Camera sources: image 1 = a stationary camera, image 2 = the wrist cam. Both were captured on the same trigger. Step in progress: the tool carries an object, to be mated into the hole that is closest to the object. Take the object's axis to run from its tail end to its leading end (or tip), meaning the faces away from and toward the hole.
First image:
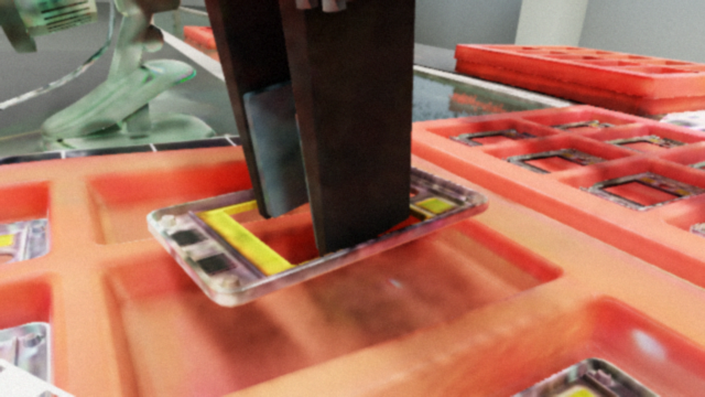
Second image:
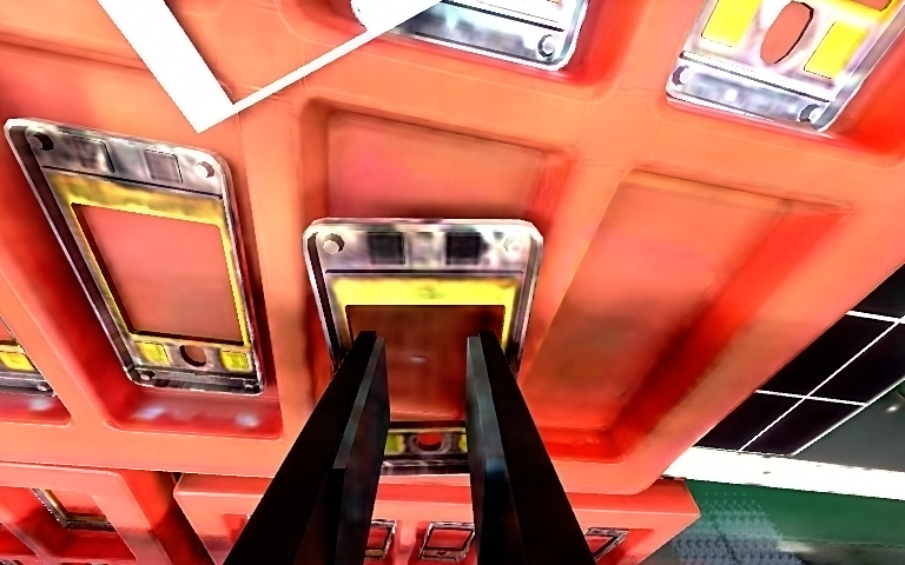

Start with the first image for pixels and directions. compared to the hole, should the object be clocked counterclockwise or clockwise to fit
clockwise
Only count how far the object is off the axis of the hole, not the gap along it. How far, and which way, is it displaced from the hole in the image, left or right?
3 mm left
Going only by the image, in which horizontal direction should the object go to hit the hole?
Rightward
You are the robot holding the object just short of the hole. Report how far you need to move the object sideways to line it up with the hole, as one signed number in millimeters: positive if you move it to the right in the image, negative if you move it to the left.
+3 mm
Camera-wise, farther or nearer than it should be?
Farther
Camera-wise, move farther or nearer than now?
Nearer
